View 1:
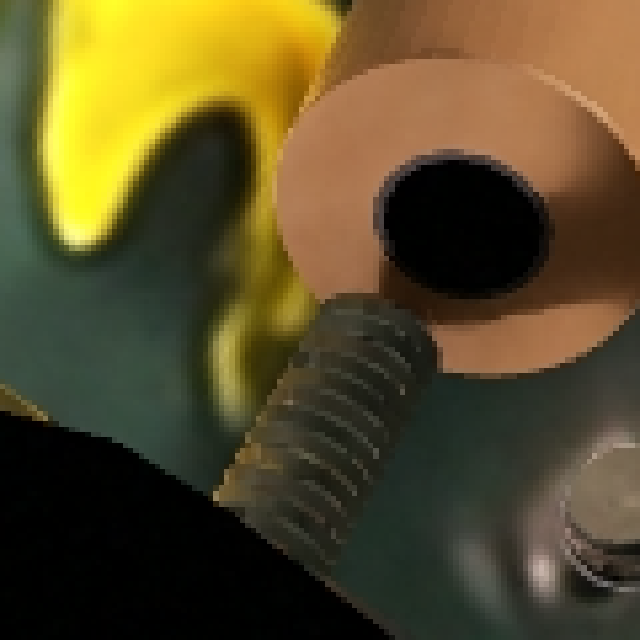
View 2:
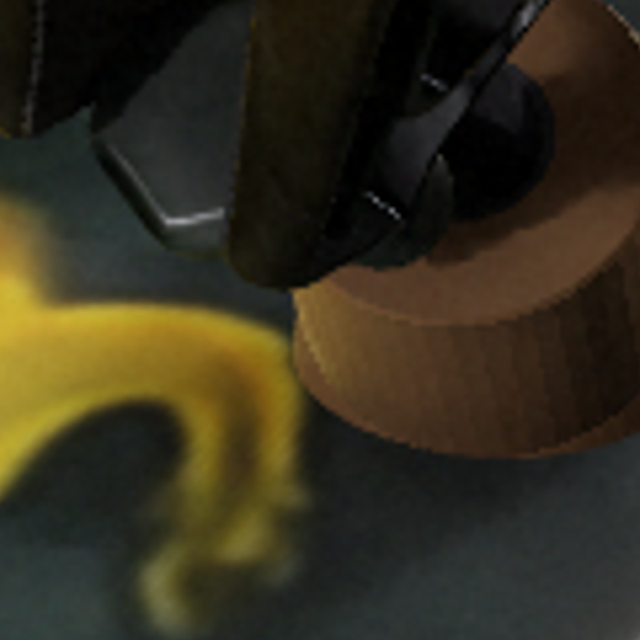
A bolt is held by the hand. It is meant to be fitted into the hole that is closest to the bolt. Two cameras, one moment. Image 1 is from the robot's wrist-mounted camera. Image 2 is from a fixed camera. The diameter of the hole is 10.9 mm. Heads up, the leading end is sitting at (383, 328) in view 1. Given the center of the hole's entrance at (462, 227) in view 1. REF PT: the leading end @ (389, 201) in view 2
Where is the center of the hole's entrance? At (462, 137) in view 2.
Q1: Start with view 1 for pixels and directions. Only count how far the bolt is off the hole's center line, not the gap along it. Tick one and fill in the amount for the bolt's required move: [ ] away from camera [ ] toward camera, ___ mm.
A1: Toward camera, 7.4 mm

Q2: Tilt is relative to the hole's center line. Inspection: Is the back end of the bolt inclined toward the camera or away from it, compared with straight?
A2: The back end is inclined 18.5° away from the camera.

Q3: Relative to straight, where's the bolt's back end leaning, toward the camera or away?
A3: It's leaning away from the camera.

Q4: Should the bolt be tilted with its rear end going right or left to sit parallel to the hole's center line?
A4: right

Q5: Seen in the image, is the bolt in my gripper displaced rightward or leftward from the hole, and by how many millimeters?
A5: Leftward, 2.8 mm

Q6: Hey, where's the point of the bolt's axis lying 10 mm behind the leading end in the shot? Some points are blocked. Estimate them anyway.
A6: (321, 444)

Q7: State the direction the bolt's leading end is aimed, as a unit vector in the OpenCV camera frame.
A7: [0.47, -0.70, 0.53]

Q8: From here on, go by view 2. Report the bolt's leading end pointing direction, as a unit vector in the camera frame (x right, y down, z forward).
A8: [0.36, 0.12, 0.92]

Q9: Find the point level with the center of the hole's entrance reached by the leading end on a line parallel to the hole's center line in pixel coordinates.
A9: (396, 229)

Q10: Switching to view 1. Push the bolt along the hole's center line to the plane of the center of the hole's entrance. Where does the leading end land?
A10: (397, 291)

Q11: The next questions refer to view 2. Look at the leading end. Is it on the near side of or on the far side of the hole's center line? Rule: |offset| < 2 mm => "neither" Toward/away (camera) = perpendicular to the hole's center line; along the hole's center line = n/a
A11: near side

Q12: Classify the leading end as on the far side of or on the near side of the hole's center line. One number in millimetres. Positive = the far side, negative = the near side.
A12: -5.5
